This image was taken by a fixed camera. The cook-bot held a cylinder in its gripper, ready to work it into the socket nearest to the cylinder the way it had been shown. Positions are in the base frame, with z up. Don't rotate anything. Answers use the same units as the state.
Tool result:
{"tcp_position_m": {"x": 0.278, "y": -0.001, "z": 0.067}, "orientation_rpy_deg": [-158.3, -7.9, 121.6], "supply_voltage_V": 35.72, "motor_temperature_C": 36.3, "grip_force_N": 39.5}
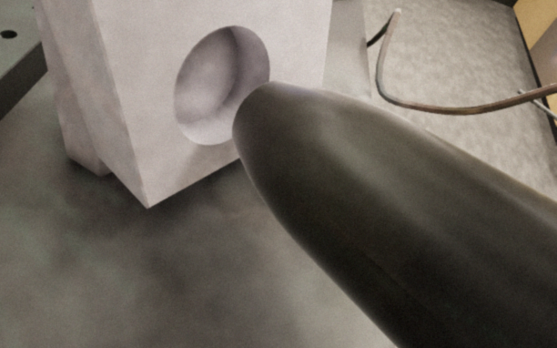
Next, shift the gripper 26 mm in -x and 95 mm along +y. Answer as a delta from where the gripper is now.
{"x": -0.026, "y": 0.095, "z": 0.000}
